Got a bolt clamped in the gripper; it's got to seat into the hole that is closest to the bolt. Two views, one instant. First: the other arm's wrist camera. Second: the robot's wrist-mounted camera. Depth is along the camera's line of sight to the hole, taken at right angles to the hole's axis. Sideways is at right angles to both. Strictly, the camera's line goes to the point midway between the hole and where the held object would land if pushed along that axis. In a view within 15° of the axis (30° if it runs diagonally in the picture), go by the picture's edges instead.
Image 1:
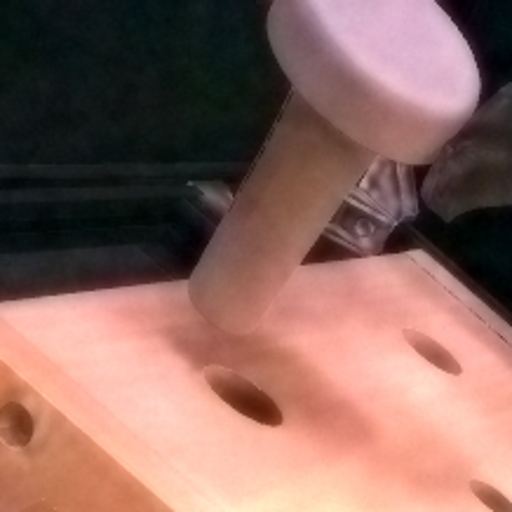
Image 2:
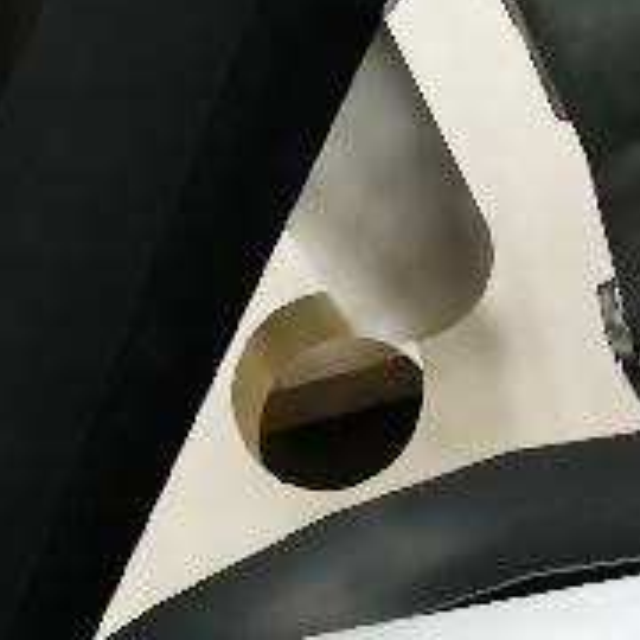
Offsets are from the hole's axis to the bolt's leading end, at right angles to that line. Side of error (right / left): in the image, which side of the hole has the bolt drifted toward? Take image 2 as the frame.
Right
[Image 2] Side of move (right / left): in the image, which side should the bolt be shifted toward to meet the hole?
Left
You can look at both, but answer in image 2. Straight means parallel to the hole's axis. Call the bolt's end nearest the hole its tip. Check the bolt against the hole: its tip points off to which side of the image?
Right
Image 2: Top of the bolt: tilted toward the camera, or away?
Away
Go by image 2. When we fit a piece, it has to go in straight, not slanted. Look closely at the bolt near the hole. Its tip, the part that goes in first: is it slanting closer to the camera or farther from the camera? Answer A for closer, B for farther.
A
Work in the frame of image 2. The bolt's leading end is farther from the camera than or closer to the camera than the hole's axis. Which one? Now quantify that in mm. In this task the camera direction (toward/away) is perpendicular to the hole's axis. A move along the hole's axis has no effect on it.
1.4 mm farther
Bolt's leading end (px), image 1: [221, 304]
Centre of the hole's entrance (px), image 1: [243, 395]
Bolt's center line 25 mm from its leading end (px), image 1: [293, 188]
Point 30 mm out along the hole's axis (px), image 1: [332, 244]
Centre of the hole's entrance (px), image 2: [327, 388]
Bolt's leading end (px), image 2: [415, 266]
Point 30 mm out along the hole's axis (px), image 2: [257, 261]
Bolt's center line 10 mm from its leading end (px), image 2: [375, 200]
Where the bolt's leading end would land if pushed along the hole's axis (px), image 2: [434, 312]
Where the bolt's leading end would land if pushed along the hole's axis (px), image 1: [190, 359]
